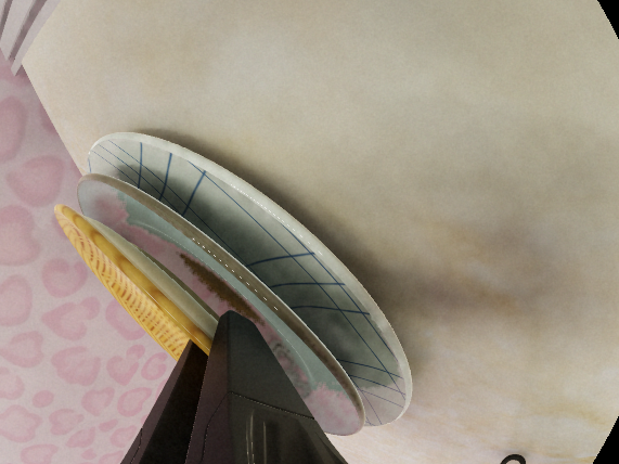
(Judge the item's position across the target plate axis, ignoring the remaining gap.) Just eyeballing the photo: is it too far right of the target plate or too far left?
It's too far left.

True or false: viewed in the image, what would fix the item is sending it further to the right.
True

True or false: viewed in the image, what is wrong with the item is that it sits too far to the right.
False

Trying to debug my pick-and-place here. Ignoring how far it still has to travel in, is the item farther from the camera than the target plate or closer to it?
Closer
